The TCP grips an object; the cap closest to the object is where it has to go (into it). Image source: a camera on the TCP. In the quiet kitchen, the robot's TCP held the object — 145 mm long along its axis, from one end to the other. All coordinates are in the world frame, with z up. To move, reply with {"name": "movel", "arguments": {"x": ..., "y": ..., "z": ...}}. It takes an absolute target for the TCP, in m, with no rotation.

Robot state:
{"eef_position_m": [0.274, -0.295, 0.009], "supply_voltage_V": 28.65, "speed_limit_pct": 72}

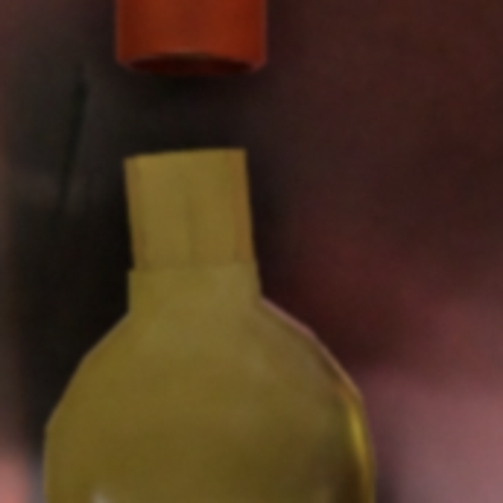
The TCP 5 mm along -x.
{"name": "movel", "arguments": {"x": 0.269, "y": -0.295, "z": 0.009}}
